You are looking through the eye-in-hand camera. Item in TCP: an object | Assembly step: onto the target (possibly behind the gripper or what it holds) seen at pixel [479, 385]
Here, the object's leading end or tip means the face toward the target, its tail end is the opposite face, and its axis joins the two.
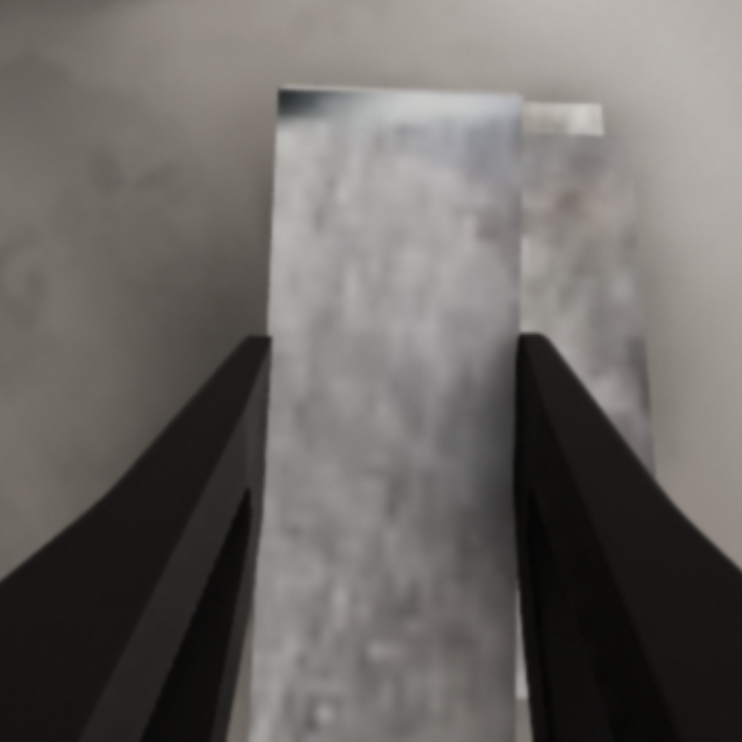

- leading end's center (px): (392, 402)
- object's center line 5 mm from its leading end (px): (391, 420)
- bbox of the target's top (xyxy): [289, 124, 675, 701]
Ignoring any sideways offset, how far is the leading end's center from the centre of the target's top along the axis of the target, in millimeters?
Hard to tell when looking along the axis: probably 20 to 36 mm. A side view would settle it.
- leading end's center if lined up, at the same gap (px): (512, 409)
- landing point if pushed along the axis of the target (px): (381, 380)
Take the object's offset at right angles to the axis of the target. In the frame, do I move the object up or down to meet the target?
down
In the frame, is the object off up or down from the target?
up
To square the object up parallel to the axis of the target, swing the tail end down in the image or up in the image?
up
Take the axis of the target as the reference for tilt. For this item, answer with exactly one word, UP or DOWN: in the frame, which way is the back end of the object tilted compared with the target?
DOWN
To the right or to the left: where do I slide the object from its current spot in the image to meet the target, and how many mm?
To the right, 14.5 mm
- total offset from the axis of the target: 14.5 mm
